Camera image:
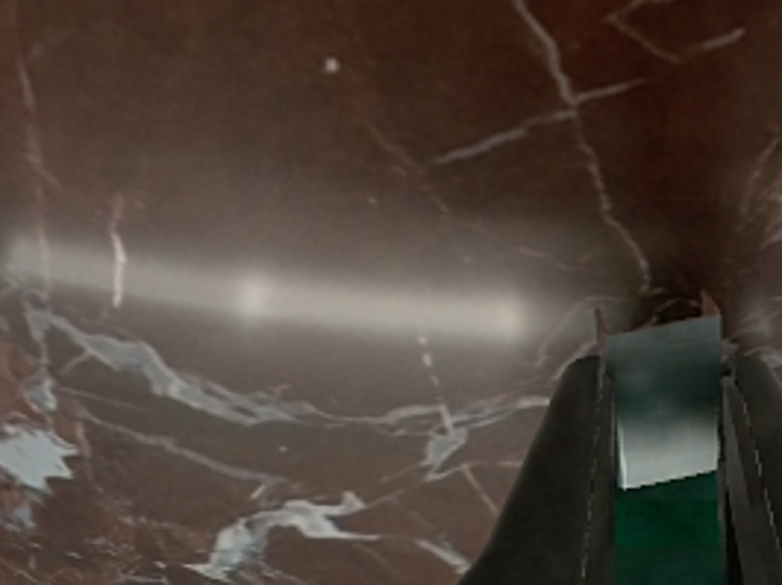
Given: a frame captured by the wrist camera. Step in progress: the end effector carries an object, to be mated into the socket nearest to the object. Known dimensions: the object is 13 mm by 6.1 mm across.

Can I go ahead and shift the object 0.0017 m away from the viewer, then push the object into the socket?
Not yet. That move goes the wrong way. Swing the object's tail end 4° to the right and 4° toward the viewer, pivoting on its leading end. Roll it 15° clockwise, as seen from its tail end. Shift the object 0.0017 m toward the viewer. Then slide it straight in.
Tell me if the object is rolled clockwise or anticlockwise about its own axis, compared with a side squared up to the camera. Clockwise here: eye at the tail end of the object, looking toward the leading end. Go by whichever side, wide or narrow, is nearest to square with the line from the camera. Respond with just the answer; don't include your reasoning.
anticlockwise
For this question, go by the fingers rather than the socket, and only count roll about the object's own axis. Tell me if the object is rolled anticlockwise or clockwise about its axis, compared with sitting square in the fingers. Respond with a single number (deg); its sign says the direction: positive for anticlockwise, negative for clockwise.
13
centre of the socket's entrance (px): [664, 522]
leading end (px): [666, 463]
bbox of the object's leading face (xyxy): [608, 438, 725, 489]
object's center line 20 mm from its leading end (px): [658, 335]
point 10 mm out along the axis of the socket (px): [665, 471]
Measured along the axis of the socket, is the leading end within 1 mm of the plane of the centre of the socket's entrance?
no
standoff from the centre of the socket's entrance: 0.0098 m
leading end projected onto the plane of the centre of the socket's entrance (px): [665, 513]
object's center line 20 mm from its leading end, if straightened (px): [670, 341]
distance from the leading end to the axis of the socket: 0.0017 m
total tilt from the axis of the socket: 5°
